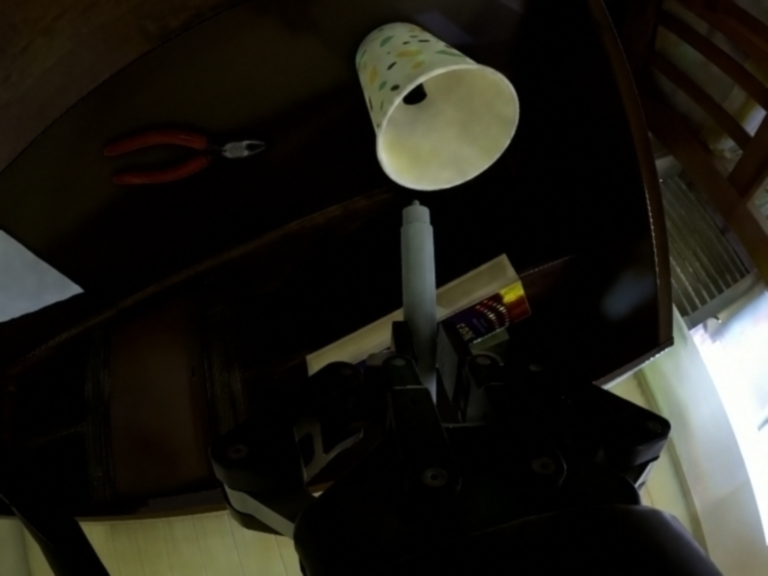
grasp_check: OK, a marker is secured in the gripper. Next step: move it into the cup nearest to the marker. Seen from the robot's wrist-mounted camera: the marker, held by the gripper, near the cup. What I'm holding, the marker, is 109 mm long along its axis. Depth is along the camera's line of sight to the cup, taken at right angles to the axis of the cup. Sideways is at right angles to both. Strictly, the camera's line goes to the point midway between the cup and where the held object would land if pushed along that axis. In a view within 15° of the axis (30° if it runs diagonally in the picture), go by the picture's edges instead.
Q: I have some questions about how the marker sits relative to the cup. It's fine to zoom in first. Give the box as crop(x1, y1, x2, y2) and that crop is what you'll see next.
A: crop(230, 0, 600, 370)
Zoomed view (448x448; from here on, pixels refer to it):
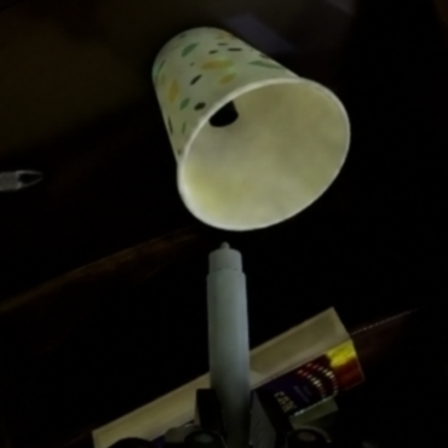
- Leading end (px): (224,243)
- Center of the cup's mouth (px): (269,162)
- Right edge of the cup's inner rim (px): (344,121)
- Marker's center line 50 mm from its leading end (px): (228,355)
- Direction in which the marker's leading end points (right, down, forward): [0.00, -0.96, 0.27]
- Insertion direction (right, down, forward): [-0.29, -0.82, 0.49]
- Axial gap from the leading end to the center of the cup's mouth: 31 mm
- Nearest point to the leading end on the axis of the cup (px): (298,203)
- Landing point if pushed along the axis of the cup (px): (202,198)
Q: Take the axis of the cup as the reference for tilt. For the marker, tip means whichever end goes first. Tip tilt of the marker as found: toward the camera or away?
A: As found, the tip is tilted 5.8° toward the camera.
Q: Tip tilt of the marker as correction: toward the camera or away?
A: As correction, the tip should be tilted 5.8° away from the camera.
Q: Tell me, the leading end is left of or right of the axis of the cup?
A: Left
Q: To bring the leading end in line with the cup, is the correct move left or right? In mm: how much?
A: Right, 36 mm
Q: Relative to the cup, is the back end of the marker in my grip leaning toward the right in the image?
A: No
